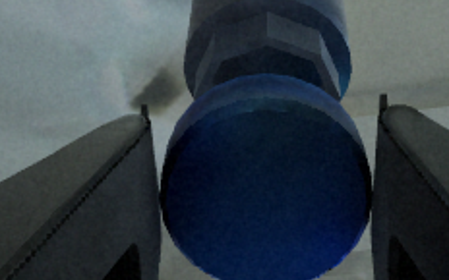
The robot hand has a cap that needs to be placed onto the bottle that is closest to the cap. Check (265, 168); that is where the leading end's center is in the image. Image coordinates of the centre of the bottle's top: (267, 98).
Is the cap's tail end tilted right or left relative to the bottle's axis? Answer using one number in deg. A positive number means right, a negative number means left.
1
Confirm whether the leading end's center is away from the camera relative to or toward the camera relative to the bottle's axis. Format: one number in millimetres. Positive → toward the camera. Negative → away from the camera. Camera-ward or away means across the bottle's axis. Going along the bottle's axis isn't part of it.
-0.1
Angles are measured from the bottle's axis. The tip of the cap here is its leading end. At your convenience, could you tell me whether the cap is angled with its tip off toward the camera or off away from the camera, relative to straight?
Away
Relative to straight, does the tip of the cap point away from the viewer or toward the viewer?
away
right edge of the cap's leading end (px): (365, 168)
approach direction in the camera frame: [0.01, -0.56, 0.83]
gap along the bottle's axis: 15.4 mm
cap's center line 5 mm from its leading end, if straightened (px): (265, 193)
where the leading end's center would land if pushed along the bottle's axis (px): (266, 98)
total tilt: 15 degrees
